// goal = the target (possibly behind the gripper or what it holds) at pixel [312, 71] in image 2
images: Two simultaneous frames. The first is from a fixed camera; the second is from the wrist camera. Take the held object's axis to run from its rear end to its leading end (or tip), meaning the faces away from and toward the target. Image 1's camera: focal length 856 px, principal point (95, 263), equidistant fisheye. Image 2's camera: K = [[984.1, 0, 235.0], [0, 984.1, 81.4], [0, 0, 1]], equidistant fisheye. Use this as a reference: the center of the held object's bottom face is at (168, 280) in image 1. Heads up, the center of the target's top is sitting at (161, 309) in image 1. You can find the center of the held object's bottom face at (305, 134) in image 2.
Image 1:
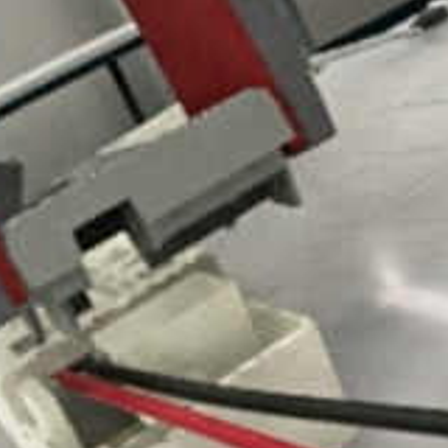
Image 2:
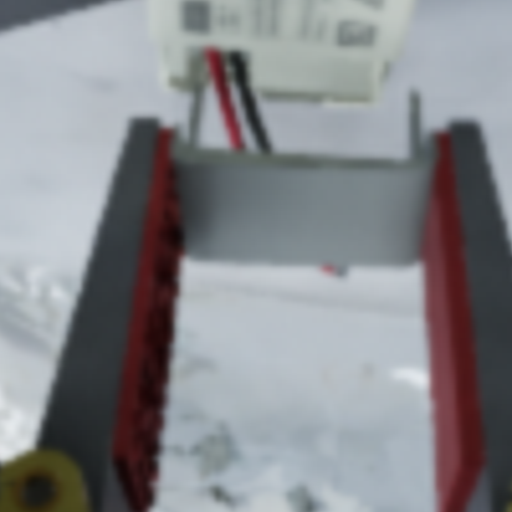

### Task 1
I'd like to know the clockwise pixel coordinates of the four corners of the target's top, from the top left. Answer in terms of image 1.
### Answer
(89, 336), (198, 269), (237, 280), (119, 354)
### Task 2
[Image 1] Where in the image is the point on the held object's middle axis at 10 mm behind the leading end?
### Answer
(131, 215)
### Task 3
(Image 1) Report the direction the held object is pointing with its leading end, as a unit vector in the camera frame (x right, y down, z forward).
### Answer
[0.49, 0.87, 0.07]
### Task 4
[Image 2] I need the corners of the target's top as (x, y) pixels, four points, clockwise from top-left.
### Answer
(251, 41), (379, 52), (368, 99), (248, 89)
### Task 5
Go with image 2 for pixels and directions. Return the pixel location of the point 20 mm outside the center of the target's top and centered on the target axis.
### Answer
(307, 177)
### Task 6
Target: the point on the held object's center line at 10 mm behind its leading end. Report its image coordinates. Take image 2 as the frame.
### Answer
(304, 180)
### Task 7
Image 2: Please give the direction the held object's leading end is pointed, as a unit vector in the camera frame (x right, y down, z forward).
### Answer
[0.08, -0.69, 0.72]
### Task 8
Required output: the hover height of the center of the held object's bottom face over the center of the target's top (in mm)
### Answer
6.3
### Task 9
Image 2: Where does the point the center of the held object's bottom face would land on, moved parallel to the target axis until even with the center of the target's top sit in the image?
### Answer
(307, 103)
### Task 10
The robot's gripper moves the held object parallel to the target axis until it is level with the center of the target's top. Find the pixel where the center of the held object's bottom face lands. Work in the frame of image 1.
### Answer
(187, 320)
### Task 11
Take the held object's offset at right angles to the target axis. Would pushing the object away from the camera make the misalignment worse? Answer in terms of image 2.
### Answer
Yes
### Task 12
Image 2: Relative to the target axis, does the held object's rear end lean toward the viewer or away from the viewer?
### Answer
toward
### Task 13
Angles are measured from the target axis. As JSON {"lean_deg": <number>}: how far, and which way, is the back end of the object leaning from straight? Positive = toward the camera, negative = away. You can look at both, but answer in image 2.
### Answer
{"lean_deg": 10}
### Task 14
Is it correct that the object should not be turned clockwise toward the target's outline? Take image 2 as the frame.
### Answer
No
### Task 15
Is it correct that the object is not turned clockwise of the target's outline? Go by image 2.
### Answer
Yes
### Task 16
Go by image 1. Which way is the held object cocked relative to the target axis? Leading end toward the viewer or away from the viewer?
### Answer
toward
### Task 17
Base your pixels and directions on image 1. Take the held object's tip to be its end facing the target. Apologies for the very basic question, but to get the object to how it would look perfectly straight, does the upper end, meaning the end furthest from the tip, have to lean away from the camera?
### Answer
No
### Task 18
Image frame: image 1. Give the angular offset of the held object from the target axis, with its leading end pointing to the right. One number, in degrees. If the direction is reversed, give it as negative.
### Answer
3
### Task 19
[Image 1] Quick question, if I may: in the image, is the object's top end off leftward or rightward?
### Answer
It is off 3° leftward.
